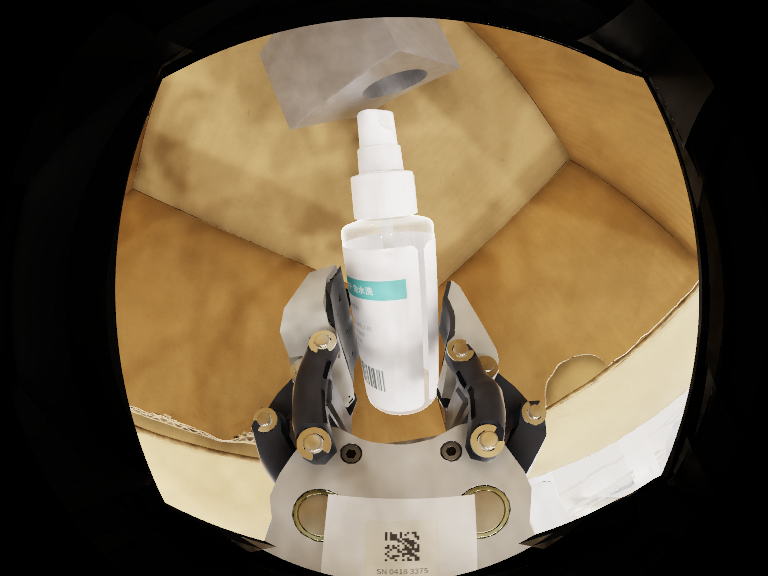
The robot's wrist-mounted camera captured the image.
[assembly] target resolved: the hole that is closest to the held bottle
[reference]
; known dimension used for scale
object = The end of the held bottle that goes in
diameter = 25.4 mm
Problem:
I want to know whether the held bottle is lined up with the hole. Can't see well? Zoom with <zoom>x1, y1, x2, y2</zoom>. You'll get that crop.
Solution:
<zoom>220, 20, 560, 360</zoom>
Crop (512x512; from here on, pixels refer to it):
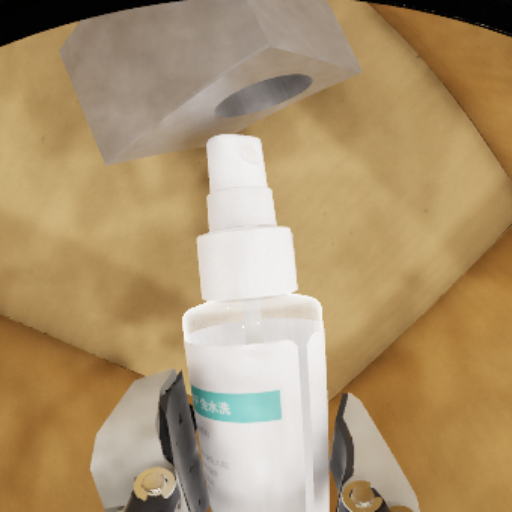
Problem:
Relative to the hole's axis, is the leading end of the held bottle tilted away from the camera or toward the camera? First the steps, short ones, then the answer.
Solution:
If it were straight, the held bottle would be seen about 78° from end-on
It's seen about 72° from end-on
Its back end leans 78 - 72 = 6° toward the camera, so its leading end points away from the camera
Answer: Away
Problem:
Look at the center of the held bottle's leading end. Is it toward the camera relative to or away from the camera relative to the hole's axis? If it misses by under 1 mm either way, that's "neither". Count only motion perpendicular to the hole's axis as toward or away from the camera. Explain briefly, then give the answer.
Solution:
Leading end at [233, 139], hole at [263, 96]
Gap along the axis ≈ 7.1 mm
Pushed straight in, it lands at [223, 117]
Its miss has a component of 6.0 px away from the camera
Scale that way ≈ 0.96 px/mm
Offset = 6.0 / 0.96 = 6.2 mm
Answer: Away
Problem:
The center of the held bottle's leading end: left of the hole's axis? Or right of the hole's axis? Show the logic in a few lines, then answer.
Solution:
Leading end at [233, 139], hole at [263, 96]
Gap along the axis ≈ 7.1 mm
Pushed straight in, it lands at [223, 117]
Its miss has a component of 44.9 px left
Scale that way ≈ 3.74 px/mm
Offset = 44.9 / 3.74 = 12.0 mm
Answer: Left
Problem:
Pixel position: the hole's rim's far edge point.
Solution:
[266, 108]
